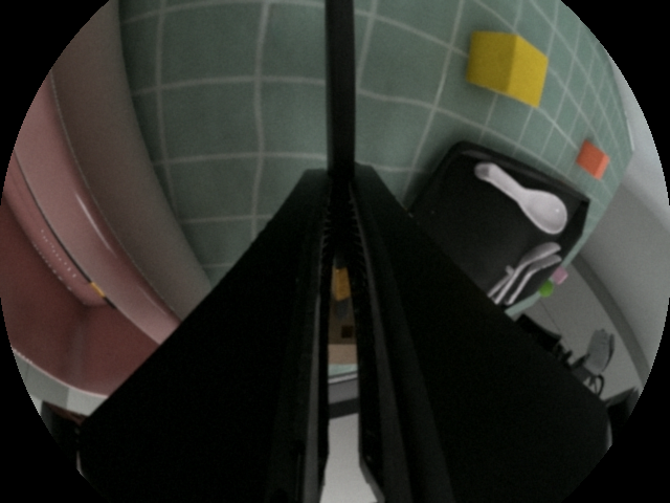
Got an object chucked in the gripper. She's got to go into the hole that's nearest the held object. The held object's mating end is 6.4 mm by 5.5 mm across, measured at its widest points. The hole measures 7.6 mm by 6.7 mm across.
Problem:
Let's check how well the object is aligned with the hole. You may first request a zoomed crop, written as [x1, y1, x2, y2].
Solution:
[290, 240, 400, 350]
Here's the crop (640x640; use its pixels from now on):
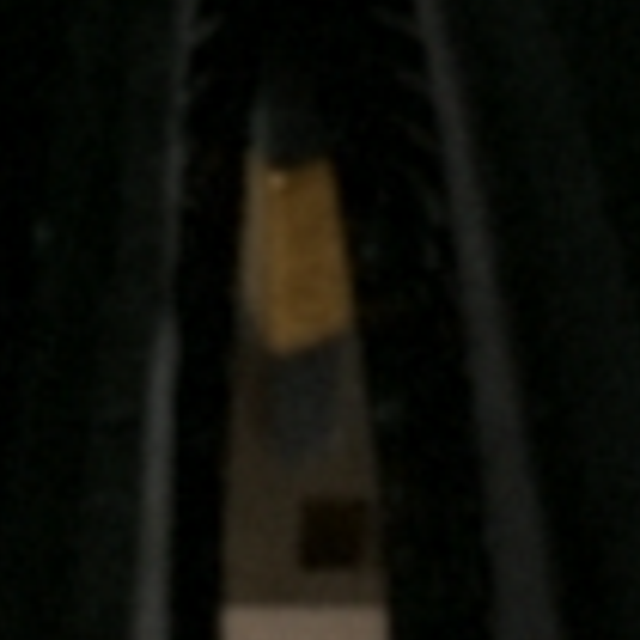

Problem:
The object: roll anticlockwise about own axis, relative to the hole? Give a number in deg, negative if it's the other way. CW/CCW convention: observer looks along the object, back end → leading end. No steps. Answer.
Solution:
22

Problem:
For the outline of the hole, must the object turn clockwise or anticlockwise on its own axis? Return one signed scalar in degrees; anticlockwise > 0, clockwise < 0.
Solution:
-22

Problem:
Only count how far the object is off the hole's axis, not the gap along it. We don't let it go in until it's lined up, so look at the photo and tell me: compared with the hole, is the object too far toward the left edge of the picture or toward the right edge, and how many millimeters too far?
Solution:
Toward the left edge, 3.8 mm

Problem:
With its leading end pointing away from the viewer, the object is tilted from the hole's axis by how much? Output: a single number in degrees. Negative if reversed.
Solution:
2

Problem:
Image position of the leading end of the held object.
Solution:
(292, 430)

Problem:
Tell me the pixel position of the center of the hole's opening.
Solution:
(333, 534)

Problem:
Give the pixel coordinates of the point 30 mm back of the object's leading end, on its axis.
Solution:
(294, 191)

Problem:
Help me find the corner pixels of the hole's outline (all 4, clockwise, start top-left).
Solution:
(295, 496), (370, 496), (373, 572), (295, 573)

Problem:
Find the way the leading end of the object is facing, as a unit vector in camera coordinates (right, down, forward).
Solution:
[0.01, 0.69, 0.73]

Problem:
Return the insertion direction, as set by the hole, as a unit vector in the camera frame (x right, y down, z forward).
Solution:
[0.01, 0.71, 0.71]

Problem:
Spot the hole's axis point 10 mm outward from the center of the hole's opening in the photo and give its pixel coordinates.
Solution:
(337, 483)

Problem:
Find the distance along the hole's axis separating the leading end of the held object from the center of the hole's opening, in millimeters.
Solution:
18.5 mm

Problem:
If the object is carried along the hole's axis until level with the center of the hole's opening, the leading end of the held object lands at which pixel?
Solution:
(290, 532)

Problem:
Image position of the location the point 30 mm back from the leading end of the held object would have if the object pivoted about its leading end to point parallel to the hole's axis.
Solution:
(296, 179)

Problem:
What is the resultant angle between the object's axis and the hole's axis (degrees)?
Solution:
2°
